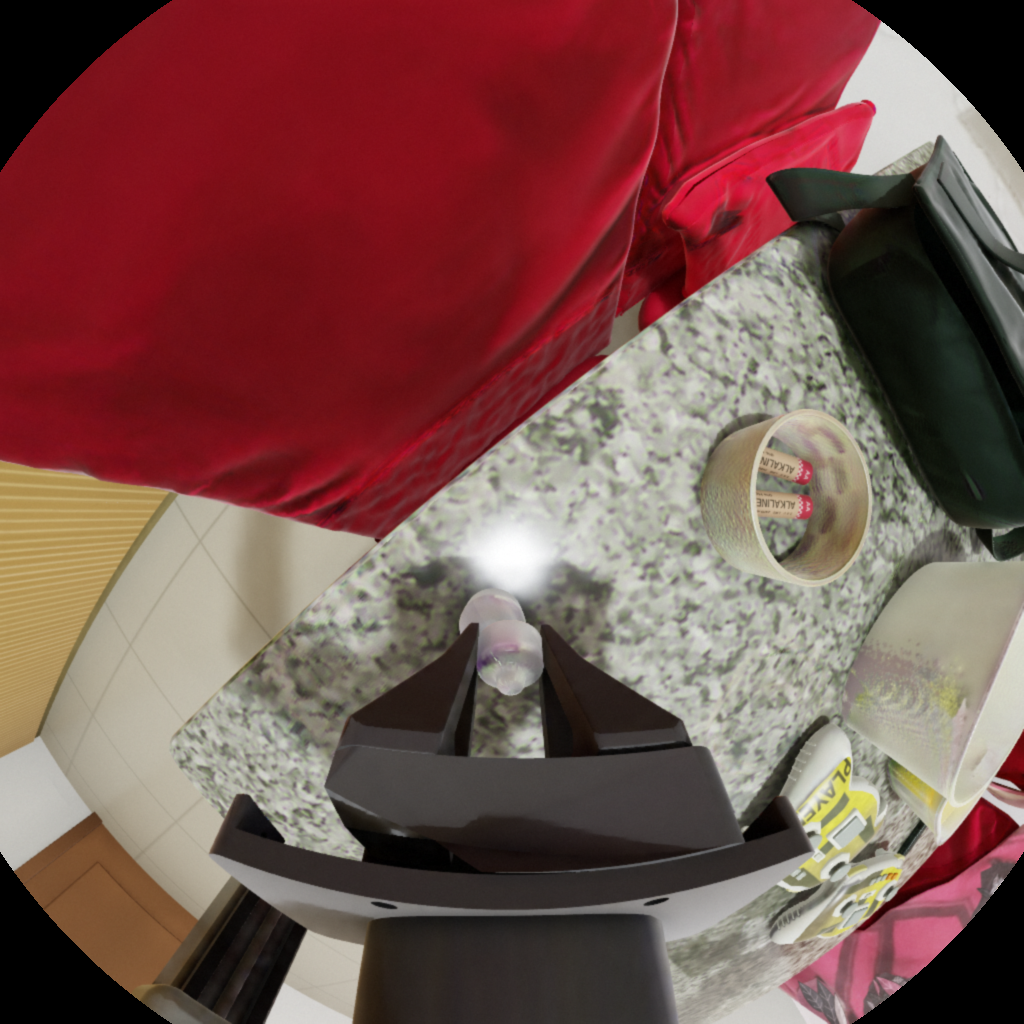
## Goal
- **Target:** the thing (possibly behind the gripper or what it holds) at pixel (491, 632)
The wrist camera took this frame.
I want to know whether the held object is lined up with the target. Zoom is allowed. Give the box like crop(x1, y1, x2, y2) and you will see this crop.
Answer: crop(430, 560, 590, 720)
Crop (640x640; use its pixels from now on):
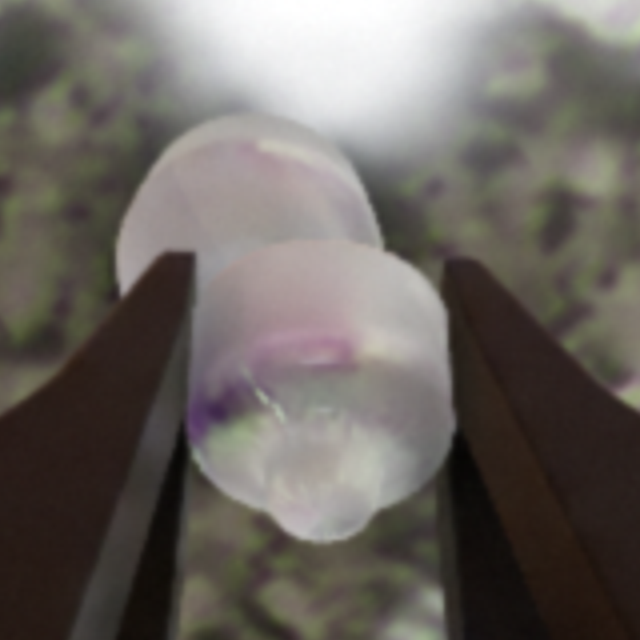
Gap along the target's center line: 31 mm
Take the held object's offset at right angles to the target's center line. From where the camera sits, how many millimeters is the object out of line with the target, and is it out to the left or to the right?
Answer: 7 mm, to the right
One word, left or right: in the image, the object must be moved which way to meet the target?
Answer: left
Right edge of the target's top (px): [329, 290]
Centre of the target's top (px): [247, 289]
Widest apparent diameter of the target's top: 162 px
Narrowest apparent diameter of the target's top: 152 px
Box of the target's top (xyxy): [167, 211, 328, 364]
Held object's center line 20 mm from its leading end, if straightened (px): [322, 407]
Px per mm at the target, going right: 9.5
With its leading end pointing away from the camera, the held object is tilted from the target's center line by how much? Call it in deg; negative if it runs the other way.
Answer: -27.7
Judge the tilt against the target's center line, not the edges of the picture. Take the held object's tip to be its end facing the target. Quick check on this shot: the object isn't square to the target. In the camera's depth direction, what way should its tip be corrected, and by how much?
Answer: Away from the camera, 27.7°
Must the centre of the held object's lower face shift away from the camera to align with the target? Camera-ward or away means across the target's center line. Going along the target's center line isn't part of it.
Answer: Yes
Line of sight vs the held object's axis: 45.1°
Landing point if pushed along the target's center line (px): [313, 242]
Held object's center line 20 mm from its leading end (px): [323, 506]
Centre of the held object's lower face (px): [318, 330]
